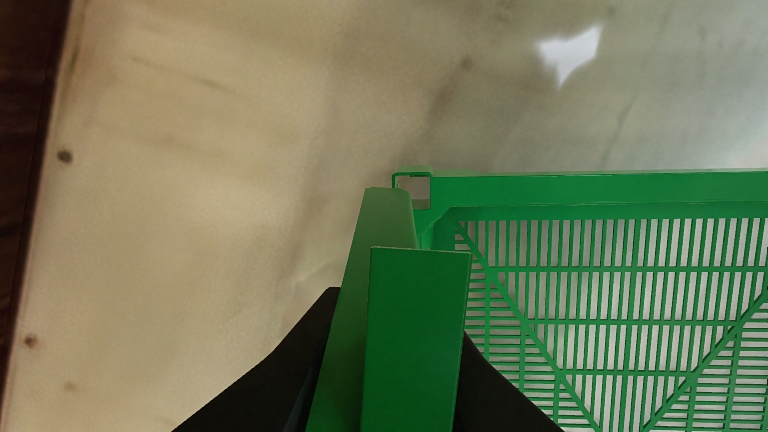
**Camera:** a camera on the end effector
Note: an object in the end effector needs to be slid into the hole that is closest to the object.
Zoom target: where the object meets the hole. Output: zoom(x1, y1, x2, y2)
zoom(310, 110, 460, 260)
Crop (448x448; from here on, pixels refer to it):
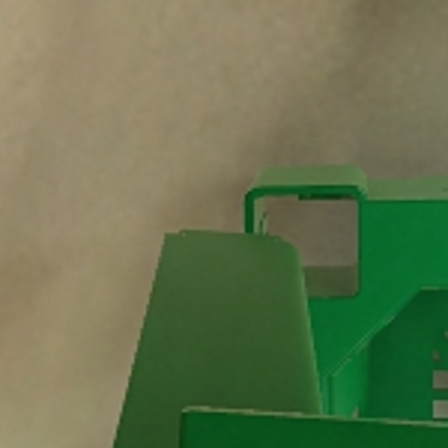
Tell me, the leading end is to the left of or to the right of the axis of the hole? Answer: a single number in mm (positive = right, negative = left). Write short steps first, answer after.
Leading end at (230, 283), hole at (306, 247)
Gap along the axis ≈ 11.2 mm
Pushed straight in, it lands at (236, 269)
Its miss has a component of 69.5 px left
Scale that way ≈ 6.47 px/mm
Offset = 69.5 / 6.47 = 10.7 mm
=> -10.7
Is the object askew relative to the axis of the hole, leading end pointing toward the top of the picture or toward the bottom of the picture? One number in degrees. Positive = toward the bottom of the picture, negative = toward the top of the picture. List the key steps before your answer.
Leading end at (230, 283)
50 mm back along its center line: (225, 391)
If it were straight, that would be at (194, 369)
The difference has a component of 21.2 px toward the bottom of the picture
At about 8.38 px/mm, that's 21.2 / 8.38 = 2.5 mm
Its rear end leans asin(2.5 / 50) = 3° that way, so its leading end points toward the top of the picture
=> -3
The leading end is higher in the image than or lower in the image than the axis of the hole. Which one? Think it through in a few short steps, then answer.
Leading end at (230, 283), hole at (306, 247)
Gap along the axis ≈ 11.2 mm
Pushed straight in, it lands at (236, 269)
Its miss has a component of 23.0 px toward the bottom of the picture
Scale that way ≈ 6.37 px/mm
Offset = 23.0 / 6.37 = 3.6 mm
=> Lower
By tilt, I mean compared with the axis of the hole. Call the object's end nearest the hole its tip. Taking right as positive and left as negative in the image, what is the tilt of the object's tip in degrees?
-4°
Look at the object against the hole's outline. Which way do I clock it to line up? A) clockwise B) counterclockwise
B
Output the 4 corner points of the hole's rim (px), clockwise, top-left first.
(252, 196), (358, 194), (359, 298), (255, 299)
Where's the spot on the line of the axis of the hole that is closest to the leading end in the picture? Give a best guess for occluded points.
(303, 260)
